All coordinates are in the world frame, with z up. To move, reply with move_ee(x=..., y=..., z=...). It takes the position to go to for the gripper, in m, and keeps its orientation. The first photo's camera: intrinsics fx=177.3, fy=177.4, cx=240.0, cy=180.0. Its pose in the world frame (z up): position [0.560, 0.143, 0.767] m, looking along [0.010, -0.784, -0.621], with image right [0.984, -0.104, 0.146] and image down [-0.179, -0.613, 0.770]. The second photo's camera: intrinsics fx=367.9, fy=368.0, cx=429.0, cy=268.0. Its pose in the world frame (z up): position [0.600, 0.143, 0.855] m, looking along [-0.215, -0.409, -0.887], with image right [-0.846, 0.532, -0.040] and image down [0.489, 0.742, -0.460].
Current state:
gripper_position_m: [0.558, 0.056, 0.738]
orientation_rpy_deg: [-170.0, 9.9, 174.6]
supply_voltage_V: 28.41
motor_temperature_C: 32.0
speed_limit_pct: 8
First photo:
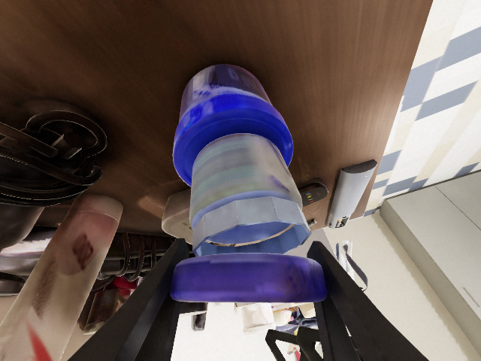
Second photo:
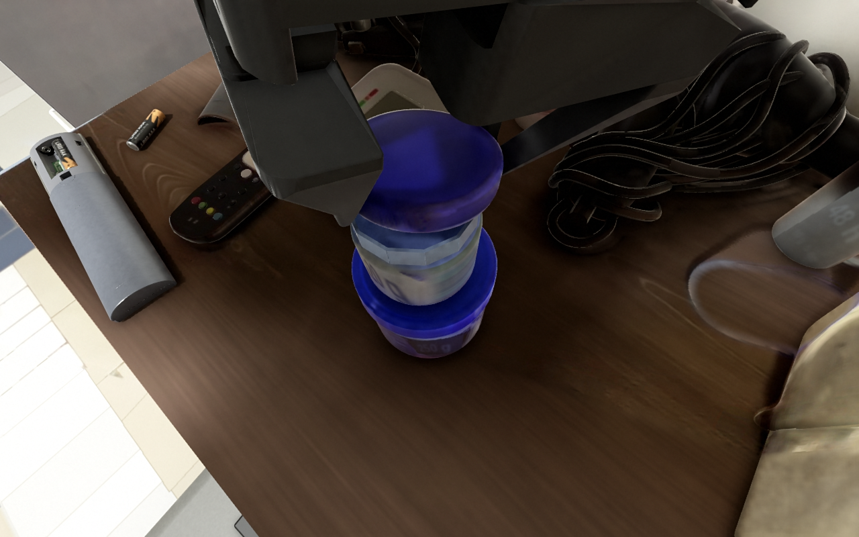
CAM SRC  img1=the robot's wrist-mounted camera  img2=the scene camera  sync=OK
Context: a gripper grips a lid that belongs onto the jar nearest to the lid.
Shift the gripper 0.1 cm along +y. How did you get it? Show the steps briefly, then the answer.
Now at [0.558, 0.056, 0.738]
Move by [0.000, 0.001, 0.000]
x: 0.558 + 0.000 = 0.558
y: 0.056 + 0.001 = 0.057
z: 0.738 + 0.000 = 0.738
Final answer: move_ee(x=0.558, y=0.057, z=0.738)
